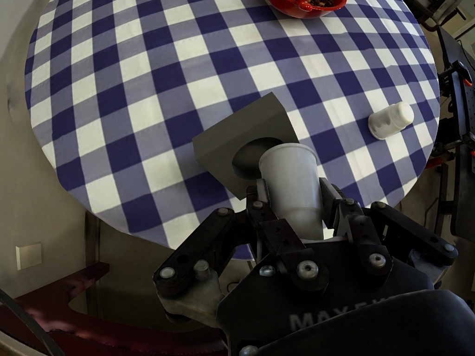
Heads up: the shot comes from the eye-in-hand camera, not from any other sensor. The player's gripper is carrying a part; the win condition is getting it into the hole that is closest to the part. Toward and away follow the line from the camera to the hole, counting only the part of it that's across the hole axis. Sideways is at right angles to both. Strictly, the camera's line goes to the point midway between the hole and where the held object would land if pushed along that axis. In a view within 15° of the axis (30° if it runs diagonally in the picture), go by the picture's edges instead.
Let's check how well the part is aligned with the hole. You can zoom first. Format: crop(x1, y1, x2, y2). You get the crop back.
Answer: crop(220, 40, 440, 260)
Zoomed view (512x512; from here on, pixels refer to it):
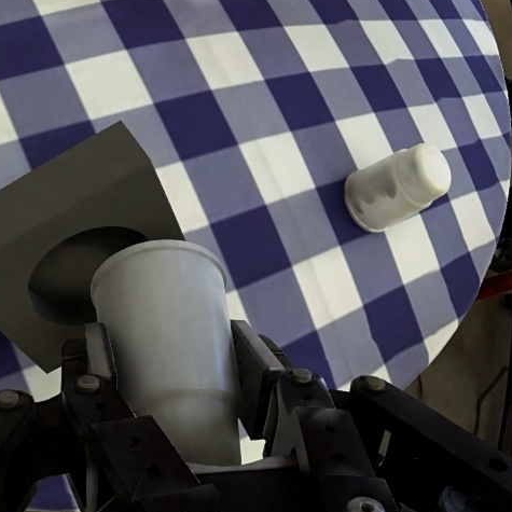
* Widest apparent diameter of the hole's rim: 137 px
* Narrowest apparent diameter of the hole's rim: 90 px

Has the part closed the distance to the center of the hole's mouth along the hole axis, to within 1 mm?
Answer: No

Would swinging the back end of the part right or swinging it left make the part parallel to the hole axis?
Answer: Right
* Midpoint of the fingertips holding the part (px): (163, 345)
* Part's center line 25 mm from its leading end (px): (167, 350)
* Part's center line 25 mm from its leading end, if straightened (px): (189, 343)
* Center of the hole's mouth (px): (94, 279)
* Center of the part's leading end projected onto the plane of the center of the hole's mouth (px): (141, 253)

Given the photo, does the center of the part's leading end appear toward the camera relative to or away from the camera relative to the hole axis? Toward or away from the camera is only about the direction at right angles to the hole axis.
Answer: Toward
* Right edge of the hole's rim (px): (155, 249)
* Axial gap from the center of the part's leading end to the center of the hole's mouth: 16 mm
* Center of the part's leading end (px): (158, 285)
